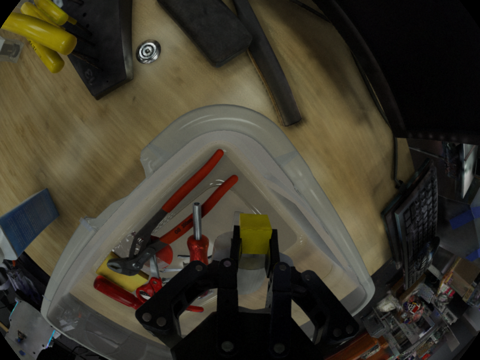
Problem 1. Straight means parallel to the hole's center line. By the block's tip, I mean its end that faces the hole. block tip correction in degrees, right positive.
-7
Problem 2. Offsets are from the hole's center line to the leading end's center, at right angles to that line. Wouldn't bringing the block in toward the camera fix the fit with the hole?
No
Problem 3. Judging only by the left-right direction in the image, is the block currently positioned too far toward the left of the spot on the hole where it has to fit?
No
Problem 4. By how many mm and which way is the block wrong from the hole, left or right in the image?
6 mm right
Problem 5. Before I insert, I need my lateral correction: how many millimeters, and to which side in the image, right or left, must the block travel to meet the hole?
6 mm, left
